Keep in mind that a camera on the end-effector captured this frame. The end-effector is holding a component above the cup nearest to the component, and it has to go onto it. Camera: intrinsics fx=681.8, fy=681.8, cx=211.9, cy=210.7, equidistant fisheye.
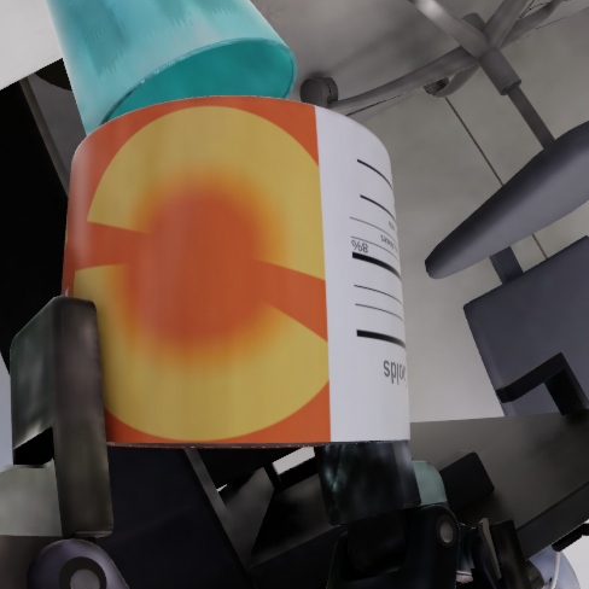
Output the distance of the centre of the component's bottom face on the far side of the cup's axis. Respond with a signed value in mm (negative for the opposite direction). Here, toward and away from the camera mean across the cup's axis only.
-0.6

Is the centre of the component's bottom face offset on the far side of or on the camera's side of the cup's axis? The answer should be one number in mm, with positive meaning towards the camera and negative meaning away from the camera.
0.6

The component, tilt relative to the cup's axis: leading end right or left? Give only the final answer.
Right

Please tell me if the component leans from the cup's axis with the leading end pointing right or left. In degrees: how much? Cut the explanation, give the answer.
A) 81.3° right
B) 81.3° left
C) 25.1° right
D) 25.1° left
C

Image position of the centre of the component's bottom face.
[230, 172]

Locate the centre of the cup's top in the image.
[198, 116]

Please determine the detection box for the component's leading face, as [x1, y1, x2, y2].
[73, 91, 389, 224]

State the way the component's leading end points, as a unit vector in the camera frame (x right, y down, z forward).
[0.00, -0.94, 0.35]

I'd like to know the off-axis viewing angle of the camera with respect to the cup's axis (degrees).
62.8°

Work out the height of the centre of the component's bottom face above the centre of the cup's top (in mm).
15.0 mm

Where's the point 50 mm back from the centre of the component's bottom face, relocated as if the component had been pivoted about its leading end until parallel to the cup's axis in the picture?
[346, 391]

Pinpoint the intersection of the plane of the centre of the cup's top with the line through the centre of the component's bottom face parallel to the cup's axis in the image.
[200, 114]

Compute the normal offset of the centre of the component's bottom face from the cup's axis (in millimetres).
0.7 mm
